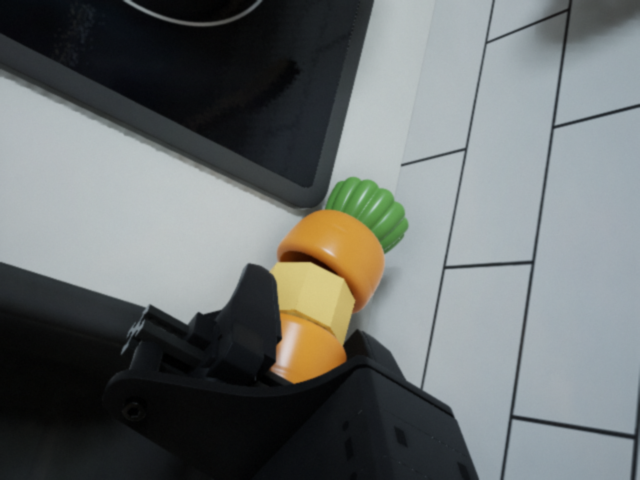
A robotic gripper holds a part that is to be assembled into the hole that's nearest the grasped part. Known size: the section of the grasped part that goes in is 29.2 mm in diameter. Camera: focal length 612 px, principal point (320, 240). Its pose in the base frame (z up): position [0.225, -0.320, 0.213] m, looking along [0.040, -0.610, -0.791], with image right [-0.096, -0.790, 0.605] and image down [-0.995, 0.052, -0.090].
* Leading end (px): (309, 289)
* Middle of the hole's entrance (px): (316, 282)
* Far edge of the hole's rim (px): (306, 296)
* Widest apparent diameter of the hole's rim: 89 px
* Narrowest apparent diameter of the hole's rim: 37 px
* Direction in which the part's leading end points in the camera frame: [0.26, -0.77, 0.59]
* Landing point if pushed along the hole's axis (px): (318, 276)
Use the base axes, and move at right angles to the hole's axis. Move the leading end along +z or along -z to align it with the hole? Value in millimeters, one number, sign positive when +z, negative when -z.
-3.4
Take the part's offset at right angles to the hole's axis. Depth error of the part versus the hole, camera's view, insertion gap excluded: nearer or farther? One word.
nearer
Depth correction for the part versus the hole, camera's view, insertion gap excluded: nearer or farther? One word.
farther
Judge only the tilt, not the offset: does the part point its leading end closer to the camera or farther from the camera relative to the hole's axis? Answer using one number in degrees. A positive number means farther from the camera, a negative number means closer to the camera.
+9
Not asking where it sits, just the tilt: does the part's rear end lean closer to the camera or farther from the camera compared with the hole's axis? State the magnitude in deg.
Closer, 9°
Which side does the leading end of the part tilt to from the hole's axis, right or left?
Left
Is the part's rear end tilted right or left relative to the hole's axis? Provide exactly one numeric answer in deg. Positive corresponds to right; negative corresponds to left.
+16
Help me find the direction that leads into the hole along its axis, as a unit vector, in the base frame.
[0.66, -0.75, 0.02]
